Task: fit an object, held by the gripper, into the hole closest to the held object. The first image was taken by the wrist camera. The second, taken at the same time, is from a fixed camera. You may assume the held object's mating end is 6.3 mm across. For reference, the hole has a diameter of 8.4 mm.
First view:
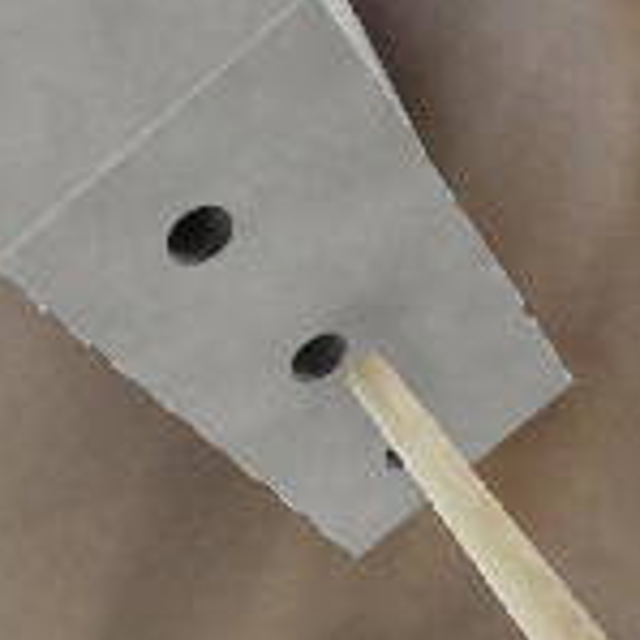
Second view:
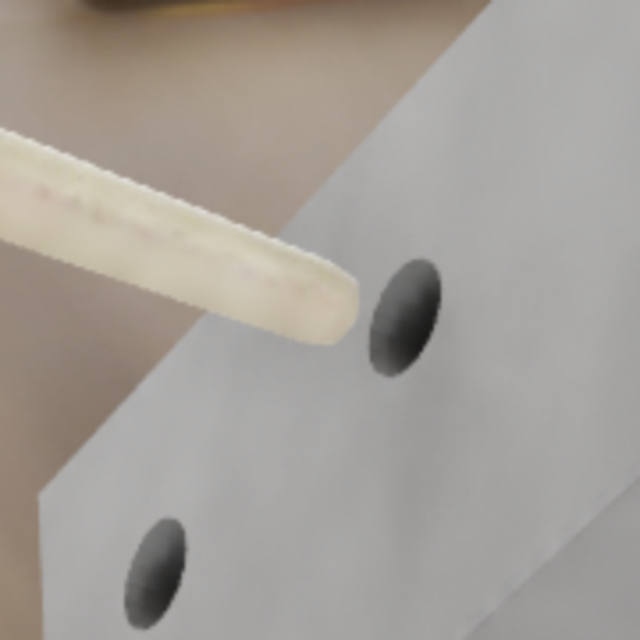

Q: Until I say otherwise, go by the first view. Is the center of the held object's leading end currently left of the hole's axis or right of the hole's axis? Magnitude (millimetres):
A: right, 3.8 mm
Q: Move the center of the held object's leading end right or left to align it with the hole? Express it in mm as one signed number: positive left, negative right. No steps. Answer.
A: +3.8
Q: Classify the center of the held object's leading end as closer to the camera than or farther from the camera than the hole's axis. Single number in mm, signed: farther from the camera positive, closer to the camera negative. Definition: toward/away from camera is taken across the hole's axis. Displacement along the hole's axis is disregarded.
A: -2.4
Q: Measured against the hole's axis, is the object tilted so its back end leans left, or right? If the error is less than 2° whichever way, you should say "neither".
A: neither
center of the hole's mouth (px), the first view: [318, 357]
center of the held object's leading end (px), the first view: [360, 363]
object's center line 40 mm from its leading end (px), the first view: [529, 588]
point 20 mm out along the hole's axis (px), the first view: [396, 461]
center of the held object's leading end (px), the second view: [348, 314]
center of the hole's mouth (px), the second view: [404, 317]
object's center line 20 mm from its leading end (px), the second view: [83, 214]
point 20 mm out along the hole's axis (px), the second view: [150, 221]
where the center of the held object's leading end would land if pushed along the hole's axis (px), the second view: [428, 344]
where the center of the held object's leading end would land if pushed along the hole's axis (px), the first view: [335, 331]
